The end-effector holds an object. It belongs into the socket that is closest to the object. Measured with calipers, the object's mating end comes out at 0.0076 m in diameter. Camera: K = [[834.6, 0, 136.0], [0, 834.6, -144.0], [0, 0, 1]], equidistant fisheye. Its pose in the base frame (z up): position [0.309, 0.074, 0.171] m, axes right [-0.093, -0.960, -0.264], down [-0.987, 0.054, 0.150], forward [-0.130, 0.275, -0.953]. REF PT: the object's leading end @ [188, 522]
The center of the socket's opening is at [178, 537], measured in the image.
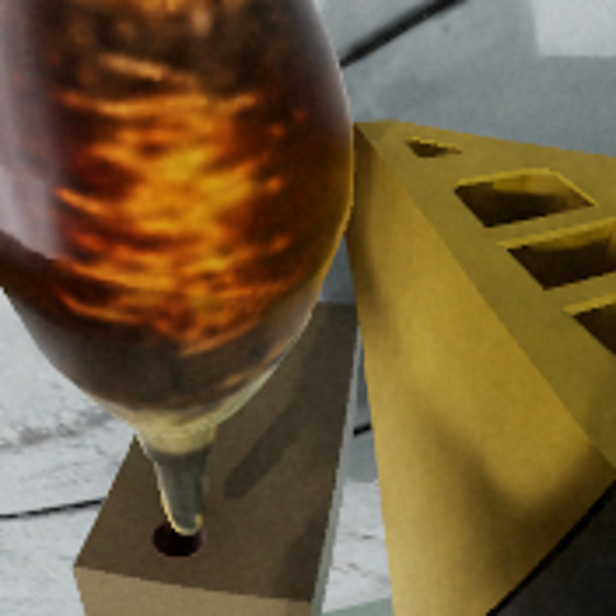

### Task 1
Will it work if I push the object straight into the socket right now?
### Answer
No. Tilt the object's rear end 10° to the far side, pivoting on its leading end. Shift the object 1.9 mm left. Then guide it straight in.
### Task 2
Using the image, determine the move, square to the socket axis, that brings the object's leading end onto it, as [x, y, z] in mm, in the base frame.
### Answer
[0.0, 1.8, 0.6]
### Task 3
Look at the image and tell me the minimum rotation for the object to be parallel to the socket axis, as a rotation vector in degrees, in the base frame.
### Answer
[0, 10, 2]
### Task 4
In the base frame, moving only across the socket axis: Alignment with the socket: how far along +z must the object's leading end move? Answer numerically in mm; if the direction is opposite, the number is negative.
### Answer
+0.6
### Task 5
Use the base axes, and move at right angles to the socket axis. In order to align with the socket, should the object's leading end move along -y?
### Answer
no
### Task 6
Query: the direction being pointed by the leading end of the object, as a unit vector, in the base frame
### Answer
[-0.98, 0.04, -0.17]
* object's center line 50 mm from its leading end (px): [164, 357]
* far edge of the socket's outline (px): [176, 518]
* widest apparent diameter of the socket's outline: 53 px
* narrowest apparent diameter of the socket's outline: 39 px
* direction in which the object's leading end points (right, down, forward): [0.10, 0.95, 0.30]
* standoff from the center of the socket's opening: 4.6 mm
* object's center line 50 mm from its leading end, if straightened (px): [165, 313]
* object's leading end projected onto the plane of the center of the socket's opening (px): [189, 536]
